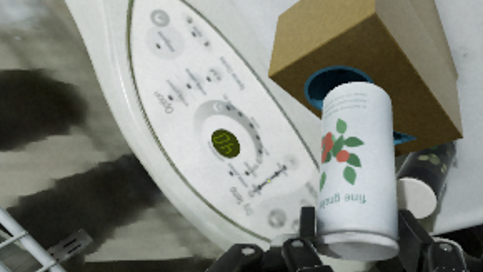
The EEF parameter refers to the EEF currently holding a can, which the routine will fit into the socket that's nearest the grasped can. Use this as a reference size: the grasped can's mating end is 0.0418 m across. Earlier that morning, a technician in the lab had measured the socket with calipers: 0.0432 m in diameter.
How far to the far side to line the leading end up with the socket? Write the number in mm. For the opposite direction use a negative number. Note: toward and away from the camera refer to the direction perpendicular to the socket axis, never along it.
15
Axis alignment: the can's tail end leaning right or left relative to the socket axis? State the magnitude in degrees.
right, 0.5 degrees
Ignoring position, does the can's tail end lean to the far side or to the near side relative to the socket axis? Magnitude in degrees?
near side, 0.1 degrees
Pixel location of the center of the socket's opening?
(339, 92)
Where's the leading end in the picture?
(356, 104)
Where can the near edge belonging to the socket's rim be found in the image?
(339, 68)
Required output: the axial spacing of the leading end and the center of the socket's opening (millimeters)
21 mm
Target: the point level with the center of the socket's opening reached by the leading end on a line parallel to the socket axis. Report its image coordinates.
(357, 77)
